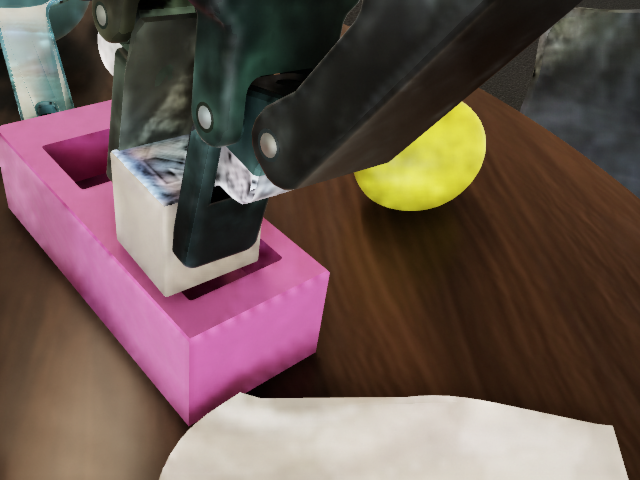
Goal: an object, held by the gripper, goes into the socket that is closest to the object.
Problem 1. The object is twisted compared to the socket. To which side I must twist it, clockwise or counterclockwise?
Counterclockwise
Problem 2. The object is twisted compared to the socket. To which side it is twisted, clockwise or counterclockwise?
Clockwise
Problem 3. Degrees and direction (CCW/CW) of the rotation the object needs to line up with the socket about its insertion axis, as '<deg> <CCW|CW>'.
2 CCW
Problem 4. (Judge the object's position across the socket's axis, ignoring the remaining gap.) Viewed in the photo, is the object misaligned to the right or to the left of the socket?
Left
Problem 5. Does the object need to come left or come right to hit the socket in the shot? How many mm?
Right, 6 mm
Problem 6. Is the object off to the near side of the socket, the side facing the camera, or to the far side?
near
